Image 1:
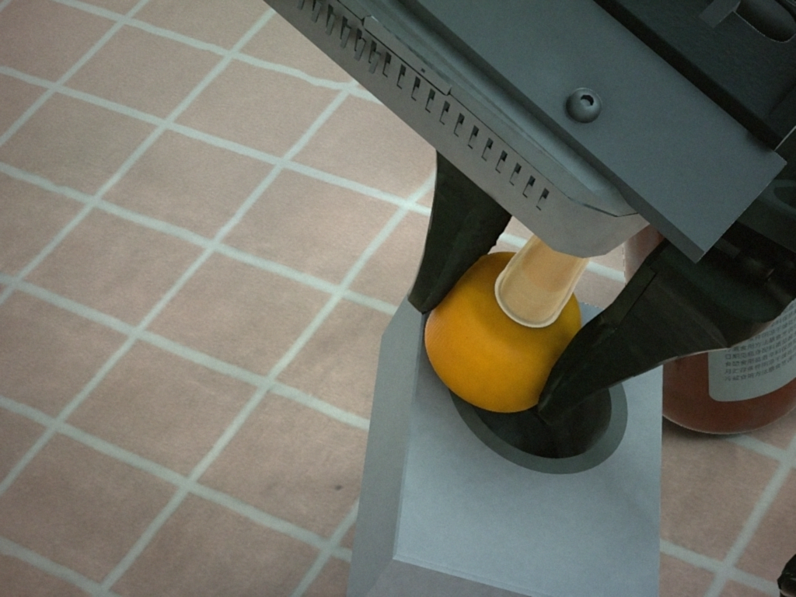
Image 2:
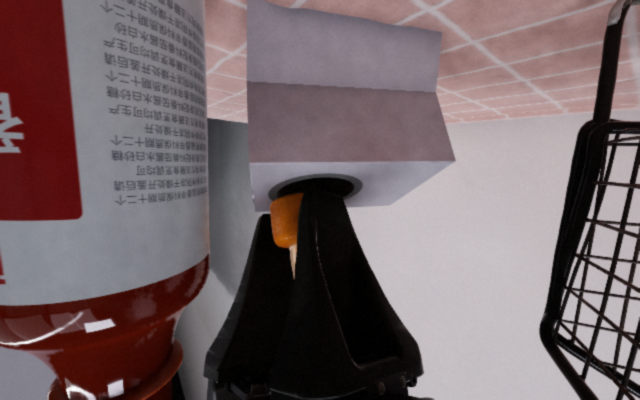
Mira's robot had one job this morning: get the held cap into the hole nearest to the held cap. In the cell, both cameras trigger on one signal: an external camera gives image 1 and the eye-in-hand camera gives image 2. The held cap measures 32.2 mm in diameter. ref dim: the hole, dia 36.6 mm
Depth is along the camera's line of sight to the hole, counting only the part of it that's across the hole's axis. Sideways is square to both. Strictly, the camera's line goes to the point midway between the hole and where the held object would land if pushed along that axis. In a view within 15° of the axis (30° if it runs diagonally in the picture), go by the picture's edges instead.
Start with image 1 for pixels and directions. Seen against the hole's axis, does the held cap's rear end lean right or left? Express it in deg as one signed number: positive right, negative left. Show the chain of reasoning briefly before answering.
Leading end at [489, 352]
30 mm back along its center line: [543, 278]
If it were straight, that would be at [541, 276]
The difference has a component of 3.4 px right
At about 4.66 px/mm, that's 3.4 / 4.66 = 0.7 mm
Its rear end leans asin(0.7 / 30) = 1° that way, so its leading end points left
Answer: 1

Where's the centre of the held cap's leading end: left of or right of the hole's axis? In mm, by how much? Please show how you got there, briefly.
Leading end at [489, 352], hole at [537, 388]
Gap along the axis ≈ 1.0 mm
Pushed straight in, it lands at [488, 354]
Its miss has a component of 60.1 px left
Scale that way ≈ 4.41 px/mm
Offset = 60.1 / 4.41 = 13.6 mm
Answer: left, 13.6 mm

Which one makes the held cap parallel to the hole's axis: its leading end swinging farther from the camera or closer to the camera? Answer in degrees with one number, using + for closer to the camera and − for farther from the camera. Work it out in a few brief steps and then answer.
Leading end at [489, 352]
30 mm back along its center line: [543, 278]
If it were straight, that would be at [541, 276]
The difference has a component of 0.8 px closer to the camera
At about 3.36 px/mm, that's 0.8 / 3.36 = 0.2 mm
Its rear end leans asin(0.2 / 30) = 0° that way
Answer: 0
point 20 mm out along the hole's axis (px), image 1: [573, 340]
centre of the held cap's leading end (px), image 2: [301, 203]
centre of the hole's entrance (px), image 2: [315, 192]
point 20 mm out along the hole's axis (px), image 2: [320, 234]
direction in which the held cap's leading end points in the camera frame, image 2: [-0.13, -0.94, 0.31]
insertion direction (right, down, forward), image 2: [-0.11, -0.95, 0.30]
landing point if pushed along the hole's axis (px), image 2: [301, 201]
